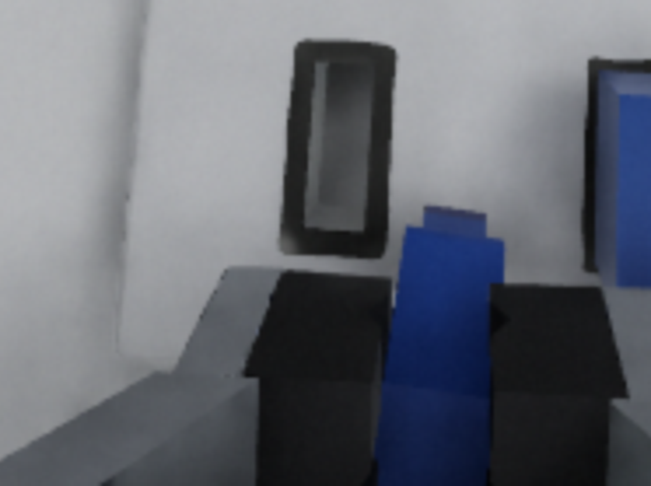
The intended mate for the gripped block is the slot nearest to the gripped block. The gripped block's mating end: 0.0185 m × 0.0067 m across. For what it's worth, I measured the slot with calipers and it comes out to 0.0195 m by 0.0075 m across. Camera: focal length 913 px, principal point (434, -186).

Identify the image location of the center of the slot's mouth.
(338, 146)

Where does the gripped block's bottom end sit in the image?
(444, 295)

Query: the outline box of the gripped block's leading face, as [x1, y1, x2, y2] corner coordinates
[401, 203, 486, 388]

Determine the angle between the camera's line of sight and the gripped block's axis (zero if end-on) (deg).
25°

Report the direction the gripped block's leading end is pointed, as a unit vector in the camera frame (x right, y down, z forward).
[0.05, 0.05, 1.00]

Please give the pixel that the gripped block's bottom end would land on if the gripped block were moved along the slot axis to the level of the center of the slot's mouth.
(446, 269)

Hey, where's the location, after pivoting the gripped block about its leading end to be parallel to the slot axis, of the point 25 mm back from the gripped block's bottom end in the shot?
(432, 413)

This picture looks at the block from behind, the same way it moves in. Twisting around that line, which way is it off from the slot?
Clockwise.

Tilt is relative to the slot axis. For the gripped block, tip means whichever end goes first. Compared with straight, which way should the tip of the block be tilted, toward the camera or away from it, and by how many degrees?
Away from the camera, 5°

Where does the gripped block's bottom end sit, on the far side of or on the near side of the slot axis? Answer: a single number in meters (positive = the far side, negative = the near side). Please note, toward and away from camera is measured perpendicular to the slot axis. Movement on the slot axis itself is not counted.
0.0085

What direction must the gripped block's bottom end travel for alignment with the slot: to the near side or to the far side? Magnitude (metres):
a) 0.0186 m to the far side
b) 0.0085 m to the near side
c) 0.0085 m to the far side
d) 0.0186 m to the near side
b

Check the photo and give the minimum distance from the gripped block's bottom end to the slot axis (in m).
0.0186 m
